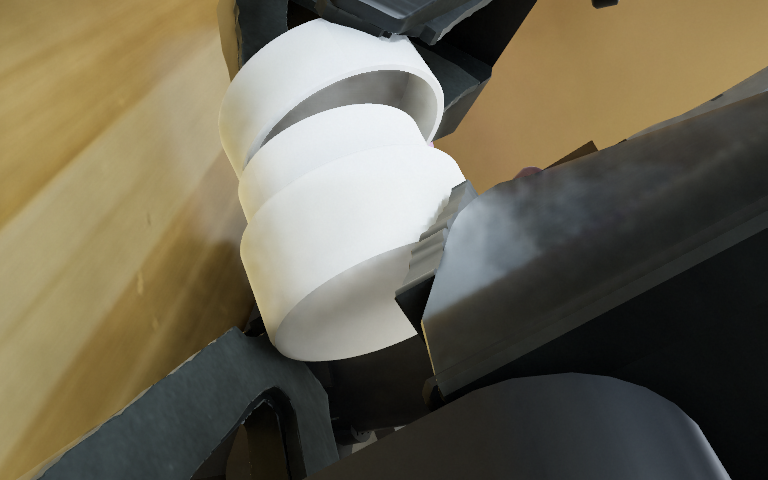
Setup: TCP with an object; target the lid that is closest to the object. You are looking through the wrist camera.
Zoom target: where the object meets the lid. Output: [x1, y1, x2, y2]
[170, 0, 570, 400]
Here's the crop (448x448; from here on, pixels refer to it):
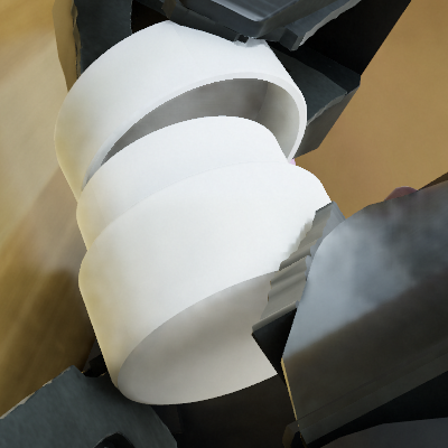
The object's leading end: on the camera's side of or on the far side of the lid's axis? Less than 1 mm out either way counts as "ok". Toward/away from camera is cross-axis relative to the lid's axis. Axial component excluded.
ok
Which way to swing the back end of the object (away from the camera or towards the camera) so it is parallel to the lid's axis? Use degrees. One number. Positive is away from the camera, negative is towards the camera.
-0.4
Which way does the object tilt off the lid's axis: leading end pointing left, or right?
Right
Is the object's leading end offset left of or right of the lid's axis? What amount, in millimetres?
Left, 4 mm
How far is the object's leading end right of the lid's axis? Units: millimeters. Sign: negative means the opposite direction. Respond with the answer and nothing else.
-4
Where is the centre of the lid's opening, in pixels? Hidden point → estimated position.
(199,165)
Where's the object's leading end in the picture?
(180,190)
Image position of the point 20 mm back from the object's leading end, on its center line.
(235,315)
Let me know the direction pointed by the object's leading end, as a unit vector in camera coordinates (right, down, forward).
[-0.37, -0.82, 0.43]
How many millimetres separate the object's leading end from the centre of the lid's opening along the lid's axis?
2 mm
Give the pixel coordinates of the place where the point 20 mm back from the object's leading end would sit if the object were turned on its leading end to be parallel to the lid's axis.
(248,308)
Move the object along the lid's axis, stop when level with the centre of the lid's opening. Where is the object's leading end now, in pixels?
(175,180)
